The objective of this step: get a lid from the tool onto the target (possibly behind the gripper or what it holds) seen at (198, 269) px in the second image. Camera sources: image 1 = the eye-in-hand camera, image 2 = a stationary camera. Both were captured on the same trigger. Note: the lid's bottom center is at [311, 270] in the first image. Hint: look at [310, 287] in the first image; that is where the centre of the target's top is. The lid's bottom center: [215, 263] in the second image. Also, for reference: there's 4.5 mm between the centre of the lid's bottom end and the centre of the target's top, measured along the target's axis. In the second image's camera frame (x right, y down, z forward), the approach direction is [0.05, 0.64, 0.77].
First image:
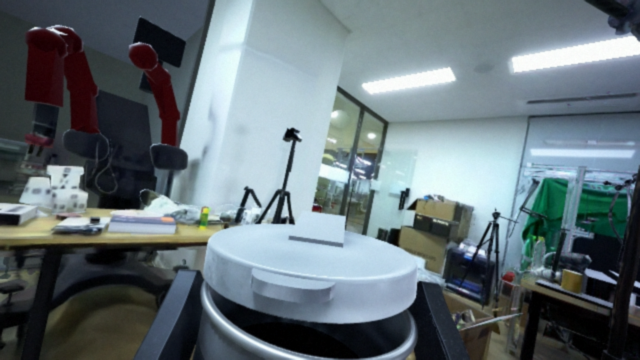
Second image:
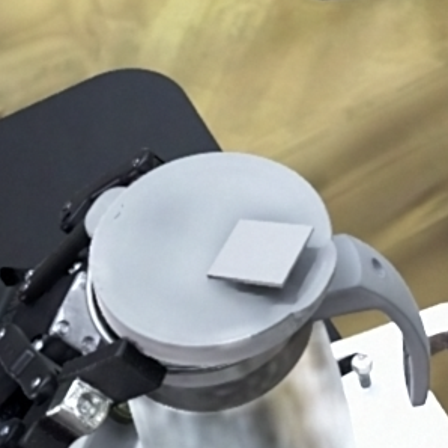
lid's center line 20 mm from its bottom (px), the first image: [316, 225]
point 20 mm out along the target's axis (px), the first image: [320, 239]
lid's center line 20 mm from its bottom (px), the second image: [208, 229]
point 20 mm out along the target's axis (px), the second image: [188, 239]
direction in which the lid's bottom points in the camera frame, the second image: [0.02, 0.70, 0.72]
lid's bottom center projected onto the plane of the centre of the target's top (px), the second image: [217, 270]
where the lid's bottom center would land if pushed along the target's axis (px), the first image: [308, 280]

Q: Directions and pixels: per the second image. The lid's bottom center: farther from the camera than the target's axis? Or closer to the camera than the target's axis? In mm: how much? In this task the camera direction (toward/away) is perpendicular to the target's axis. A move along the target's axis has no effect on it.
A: closer, 3.1 mm

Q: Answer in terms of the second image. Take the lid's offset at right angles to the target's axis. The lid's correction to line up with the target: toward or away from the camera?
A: Away

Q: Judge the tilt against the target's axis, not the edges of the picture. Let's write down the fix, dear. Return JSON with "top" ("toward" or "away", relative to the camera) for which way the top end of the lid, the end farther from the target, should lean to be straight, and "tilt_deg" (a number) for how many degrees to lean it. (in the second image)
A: {"top": "toward", "tilt_deg": 4}

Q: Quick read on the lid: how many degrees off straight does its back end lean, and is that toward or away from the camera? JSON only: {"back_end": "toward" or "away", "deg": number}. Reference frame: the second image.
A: {"back_end": "away", "deg": 4}

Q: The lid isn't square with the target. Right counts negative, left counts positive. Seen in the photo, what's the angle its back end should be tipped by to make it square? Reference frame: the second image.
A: 3°

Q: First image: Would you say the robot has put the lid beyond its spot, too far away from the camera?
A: Yes

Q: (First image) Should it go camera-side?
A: Yes.
